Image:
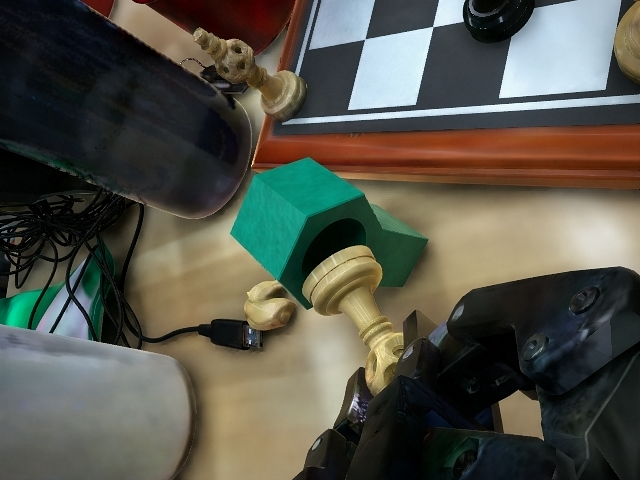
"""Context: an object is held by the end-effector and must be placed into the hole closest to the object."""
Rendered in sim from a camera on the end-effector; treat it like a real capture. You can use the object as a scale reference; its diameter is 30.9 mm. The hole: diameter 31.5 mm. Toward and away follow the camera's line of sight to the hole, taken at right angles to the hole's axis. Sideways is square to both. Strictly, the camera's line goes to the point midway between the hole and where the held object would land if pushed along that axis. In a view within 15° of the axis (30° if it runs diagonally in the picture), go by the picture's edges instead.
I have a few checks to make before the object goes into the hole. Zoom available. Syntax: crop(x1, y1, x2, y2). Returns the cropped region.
crop(250, 180, 460, 390)
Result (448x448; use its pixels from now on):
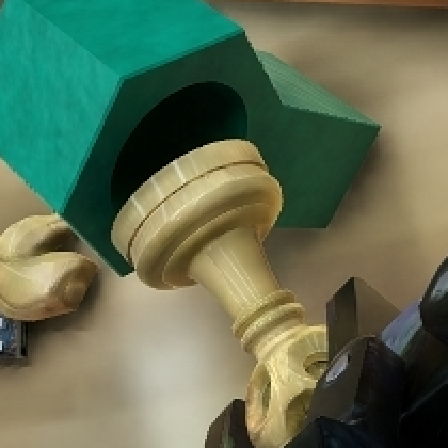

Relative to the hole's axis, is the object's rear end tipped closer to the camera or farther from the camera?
Farther

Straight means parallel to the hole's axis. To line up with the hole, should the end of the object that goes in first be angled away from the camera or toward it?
away

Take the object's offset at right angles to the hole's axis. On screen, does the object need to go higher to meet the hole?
Yes

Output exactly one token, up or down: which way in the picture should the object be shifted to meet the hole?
up

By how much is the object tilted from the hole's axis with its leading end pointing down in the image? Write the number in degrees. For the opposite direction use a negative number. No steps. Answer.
-14

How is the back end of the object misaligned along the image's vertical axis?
Tilted down
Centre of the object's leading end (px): [186, 198]
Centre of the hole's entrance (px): [181, 158]
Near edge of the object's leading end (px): [151, 176]
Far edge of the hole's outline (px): [219, 191]
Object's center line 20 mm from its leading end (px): [247, 286]
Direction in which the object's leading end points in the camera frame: [-0.50, -0.72, 0.48]
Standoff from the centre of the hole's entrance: 5.1 mm
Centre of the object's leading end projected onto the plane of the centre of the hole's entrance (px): [169, 183]
